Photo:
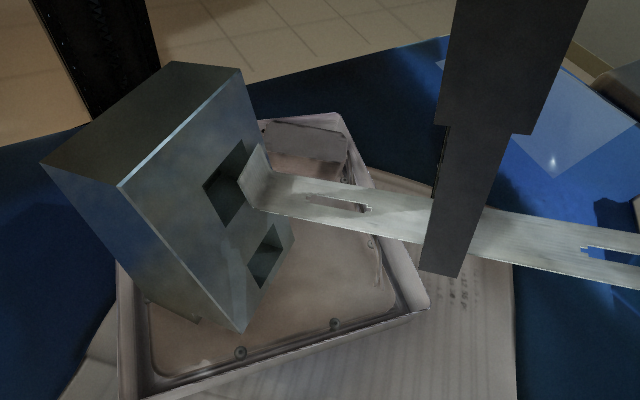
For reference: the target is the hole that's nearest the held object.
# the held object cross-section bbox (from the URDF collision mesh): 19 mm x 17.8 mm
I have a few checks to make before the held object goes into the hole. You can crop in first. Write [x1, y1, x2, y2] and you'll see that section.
[180, 20, 470, 310]
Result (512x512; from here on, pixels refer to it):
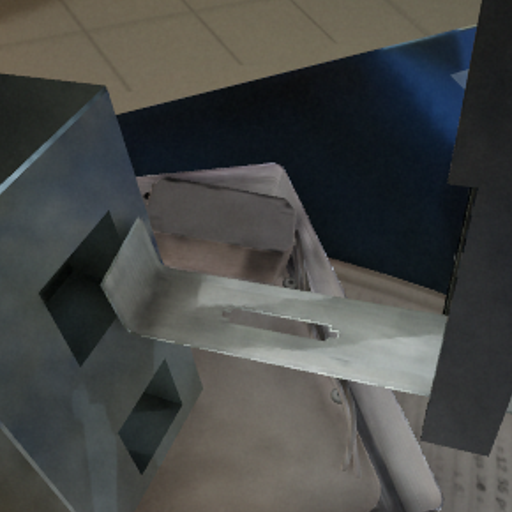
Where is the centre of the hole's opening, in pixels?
[94, 289]
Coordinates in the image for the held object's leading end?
[132, 275]
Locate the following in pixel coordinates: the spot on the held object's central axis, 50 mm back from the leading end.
[359, 316]
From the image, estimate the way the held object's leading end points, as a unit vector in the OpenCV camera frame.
[-0.94, -0.18, 0.29]
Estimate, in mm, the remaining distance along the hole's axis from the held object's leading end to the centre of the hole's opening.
2.6 mm
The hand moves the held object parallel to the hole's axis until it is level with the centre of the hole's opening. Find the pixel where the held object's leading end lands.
[122, 273]
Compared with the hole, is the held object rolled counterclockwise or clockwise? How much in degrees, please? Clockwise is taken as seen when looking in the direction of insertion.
Counterclockwise, 6°
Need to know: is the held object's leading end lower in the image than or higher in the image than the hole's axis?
Higher
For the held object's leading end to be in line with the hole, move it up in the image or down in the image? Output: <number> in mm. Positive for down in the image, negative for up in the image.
+4.9
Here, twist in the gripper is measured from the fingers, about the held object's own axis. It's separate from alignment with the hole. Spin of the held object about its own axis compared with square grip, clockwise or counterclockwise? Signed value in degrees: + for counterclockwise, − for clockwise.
+14
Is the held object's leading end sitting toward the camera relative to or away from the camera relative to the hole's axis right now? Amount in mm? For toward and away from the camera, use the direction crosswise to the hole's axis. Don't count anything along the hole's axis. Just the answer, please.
Away, 8.7 mm
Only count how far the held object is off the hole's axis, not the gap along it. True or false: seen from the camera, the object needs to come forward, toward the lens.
True
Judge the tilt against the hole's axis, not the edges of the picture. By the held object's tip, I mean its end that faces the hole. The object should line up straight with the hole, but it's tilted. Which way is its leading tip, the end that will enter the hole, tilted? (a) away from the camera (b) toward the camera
b
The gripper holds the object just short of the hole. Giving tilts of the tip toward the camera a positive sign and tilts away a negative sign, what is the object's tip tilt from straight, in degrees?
+4°
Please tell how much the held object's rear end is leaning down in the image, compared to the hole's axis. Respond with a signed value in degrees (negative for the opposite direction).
-3
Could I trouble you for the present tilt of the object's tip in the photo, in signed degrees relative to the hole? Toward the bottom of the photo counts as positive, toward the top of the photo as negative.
+3°
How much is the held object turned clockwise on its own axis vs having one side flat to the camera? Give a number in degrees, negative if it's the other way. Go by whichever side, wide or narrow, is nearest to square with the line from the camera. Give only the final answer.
+34
